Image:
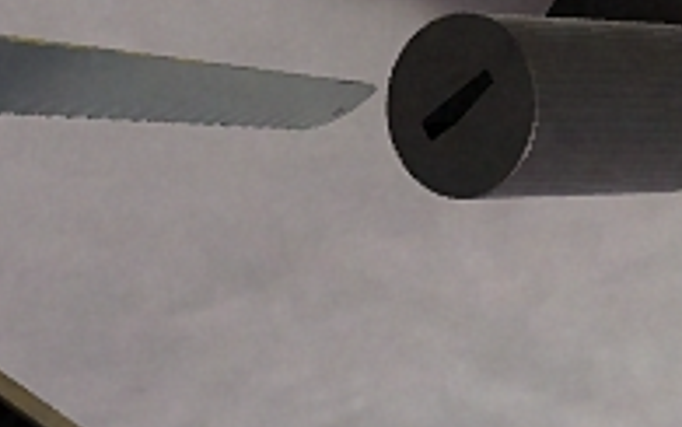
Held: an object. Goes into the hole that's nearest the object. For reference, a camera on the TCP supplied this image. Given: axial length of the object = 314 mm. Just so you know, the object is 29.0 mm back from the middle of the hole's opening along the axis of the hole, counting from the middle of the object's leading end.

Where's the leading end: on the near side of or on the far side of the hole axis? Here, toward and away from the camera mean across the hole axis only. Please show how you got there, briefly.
Leading end at (351, 108), hole at (458, 106)
Gap along the axis ≈ 29.0 mm
Pushed straight in, it lands at (474, 110)
Its miss has a component of 15.4 px to the near side
Scale that way ≈ 5.42 px/mm
Offset = 15.4 / 5.42 = 2.8 mm
=> near side
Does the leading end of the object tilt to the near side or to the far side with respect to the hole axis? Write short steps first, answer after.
If it were straight, the object would be seen about 39° from end-on
It's seen about 17° from end-on
Its tail end leans 39 - 17 = 22° to the near side, so its leading end points to the far side
=> far side
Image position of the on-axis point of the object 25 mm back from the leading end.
(296, 103)
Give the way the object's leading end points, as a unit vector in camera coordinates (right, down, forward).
[0.35, -0.01, 0.94]
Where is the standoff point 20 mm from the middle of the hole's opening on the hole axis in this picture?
(375, 104)
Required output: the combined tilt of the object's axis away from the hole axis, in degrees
22
